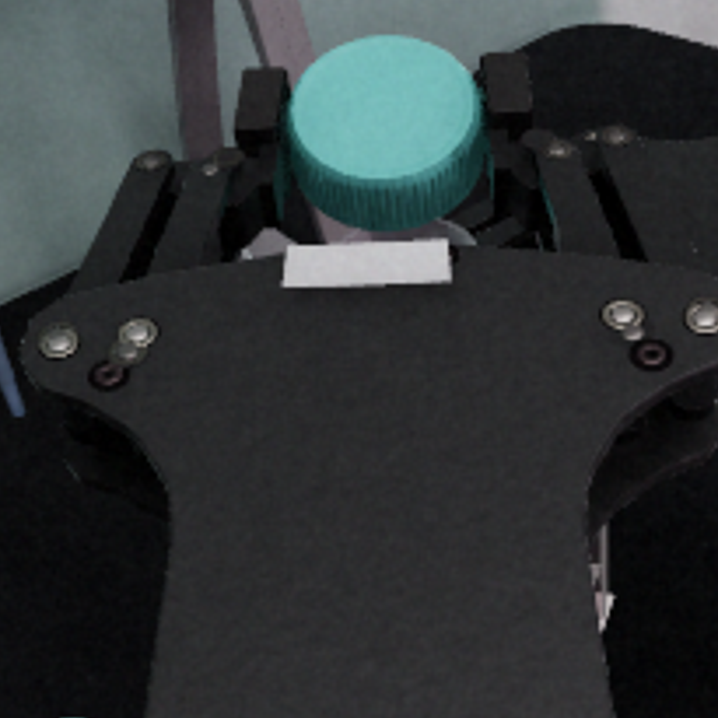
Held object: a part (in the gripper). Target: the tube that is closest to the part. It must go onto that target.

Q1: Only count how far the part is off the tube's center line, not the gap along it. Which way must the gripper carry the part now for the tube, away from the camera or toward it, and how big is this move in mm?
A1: Toward the camera, 5 mm.
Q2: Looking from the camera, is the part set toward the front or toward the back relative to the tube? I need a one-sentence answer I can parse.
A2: It is set toward the back.
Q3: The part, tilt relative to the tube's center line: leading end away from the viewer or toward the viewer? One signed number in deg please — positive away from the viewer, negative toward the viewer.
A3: 24.2
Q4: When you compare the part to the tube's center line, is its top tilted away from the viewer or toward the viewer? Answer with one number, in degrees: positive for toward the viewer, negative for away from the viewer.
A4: 24.2
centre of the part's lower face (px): [388, 151]
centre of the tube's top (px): [401, 258]
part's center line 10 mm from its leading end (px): [384, 117]
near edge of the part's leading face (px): [399, 232]
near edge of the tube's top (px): [408, 305]
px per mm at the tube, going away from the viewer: 3.2
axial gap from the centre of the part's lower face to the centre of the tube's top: 20 mm
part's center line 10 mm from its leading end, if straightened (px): [381, 101]
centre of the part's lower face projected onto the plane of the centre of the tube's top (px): [401, 241]
